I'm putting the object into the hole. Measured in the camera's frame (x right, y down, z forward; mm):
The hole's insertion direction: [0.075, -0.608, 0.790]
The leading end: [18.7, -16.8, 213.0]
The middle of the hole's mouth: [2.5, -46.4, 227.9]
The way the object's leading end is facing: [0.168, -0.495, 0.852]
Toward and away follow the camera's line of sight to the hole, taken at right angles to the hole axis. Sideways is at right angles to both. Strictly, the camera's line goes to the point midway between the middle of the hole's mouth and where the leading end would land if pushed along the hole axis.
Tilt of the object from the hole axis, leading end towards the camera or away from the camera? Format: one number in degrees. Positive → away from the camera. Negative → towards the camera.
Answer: 7
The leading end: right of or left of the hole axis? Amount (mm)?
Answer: 18.9 mm right
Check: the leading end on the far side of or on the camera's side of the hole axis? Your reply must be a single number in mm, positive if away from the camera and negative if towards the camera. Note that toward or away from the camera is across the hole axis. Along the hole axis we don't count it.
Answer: 13.7
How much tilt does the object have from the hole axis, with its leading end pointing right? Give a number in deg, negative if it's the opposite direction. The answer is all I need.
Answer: 6
